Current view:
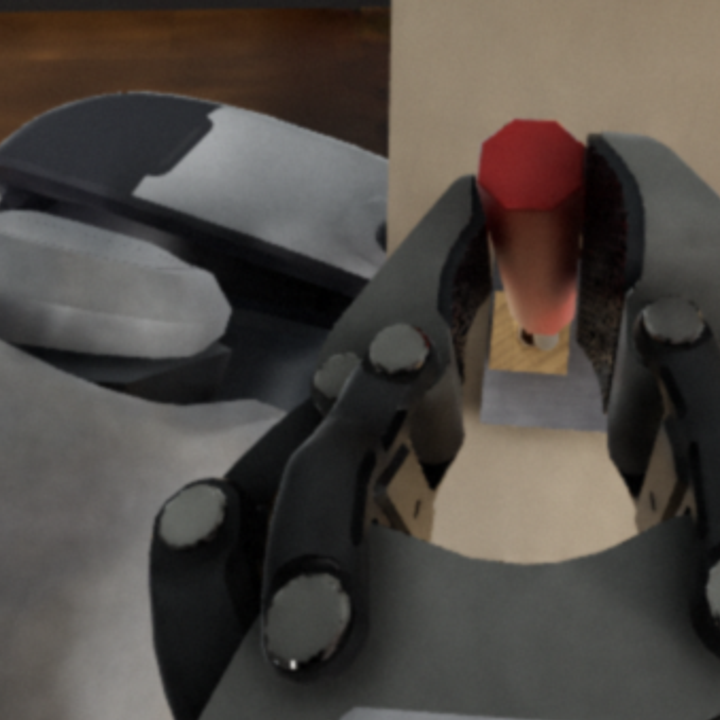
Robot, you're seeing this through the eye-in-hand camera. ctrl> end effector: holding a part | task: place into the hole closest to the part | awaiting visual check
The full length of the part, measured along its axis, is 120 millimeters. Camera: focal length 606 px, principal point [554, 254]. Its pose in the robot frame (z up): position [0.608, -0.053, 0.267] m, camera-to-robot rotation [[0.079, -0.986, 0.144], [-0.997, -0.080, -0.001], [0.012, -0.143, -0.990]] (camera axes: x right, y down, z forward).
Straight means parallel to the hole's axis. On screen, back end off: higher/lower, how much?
Higher, 14°
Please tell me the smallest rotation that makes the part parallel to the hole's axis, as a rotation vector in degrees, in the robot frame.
[2, -14, 0]
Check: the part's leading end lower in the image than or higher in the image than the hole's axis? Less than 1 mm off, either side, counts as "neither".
Lower
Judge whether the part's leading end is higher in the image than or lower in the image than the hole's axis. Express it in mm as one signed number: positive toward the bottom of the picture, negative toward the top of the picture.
+3
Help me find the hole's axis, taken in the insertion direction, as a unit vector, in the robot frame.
[0.00, 0.00, -1.00]
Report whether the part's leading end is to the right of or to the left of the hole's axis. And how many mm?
6 mm right
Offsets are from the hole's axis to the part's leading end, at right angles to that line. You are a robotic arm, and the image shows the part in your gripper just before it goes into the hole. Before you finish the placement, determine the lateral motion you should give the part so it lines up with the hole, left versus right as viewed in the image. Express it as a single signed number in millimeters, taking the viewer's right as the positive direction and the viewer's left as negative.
-6 mm
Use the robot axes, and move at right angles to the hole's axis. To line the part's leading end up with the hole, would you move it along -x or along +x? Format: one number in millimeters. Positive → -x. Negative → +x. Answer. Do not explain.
-2
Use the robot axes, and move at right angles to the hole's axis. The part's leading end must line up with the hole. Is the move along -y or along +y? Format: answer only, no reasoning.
+y
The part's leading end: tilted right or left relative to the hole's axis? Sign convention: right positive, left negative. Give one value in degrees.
+1
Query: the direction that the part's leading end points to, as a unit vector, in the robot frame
[-0.23, -0.04, -0.97]
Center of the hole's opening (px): [530, 332]
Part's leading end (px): [545, 338]
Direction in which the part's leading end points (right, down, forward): [0.01, 0.37, 0.93]
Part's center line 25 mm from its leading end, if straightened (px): [545, 338]
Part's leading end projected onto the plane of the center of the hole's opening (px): [546, 339]
